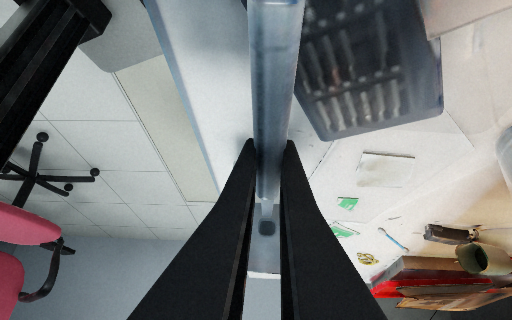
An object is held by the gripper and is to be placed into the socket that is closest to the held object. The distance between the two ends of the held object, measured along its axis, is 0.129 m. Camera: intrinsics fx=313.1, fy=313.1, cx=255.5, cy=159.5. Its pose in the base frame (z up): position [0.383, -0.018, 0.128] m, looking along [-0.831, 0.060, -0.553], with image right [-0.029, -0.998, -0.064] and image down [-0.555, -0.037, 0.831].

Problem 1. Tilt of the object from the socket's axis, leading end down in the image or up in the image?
down
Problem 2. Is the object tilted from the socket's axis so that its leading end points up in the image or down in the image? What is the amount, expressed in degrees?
down, 10°
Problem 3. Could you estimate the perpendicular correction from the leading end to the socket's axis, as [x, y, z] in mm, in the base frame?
[-1.6, 0.0, 5.8]
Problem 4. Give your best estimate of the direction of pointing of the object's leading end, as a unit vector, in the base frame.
[-1.00, 0.02, -0.10]
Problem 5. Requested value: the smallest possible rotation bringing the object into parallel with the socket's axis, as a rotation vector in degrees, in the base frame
[0, -10, 1]
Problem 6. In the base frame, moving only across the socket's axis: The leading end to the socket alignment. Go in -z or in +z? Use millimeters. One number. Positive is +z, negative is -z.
5.8
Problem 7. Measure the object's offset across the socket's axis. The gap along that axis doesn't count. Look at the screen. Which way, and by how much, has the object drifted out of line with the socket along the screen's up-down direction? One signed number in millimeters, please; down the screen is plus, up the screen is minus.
-6.0 mm
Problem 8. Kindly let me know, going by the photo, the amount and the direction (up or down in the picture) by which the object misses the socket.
Up, 6.0 mm
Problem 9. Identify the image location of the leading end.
(267, 212)
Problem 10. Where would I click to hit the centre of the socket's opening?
(266, 226)
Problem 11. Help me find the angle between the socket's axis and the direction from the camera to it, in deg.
6°
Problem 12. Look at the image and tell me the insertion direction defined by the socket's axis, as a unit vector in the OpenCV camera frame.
[0.04, 0.32, 0.95]
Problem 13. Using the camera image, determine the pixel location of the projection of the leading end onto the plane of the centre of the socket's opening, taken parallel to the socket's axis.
(267, 216)
